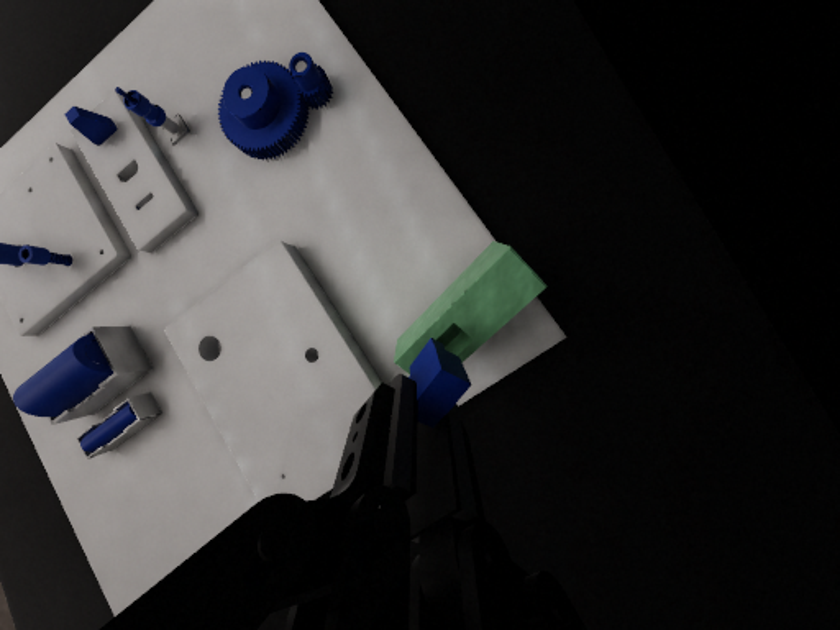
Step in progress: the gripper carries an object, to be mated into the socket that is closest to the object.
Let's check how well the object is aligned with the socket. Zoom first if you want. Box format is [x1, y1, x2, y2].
[360, 250, 530, 420]
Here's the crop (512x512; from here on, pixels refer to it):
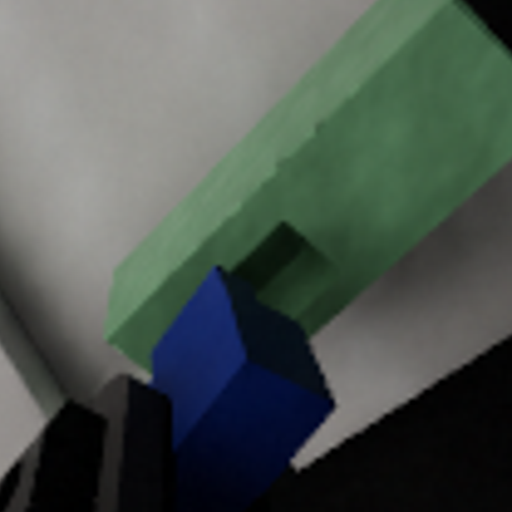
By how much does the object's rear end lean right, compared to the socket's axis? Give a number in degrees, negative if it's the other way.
+4
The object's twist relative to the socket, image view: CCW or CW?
CCW
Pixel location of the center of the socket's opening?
(262,295)
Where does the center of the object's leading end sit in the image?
(205,322)
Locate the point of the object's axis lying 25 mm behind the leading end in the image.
(233,445)
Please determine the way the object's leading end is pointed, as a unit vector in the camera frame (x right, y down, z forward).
[-0.09, -0.38, 0.92]
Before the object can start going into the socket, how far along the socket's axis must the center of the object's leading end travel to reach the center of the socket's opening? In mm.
9.8 mm
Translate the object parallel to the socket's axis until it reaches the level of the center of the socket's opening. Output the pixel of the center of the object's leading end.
(202,288)
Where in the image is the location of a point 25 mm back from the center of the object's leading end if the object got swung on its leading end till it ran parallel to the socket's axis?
(216,442)
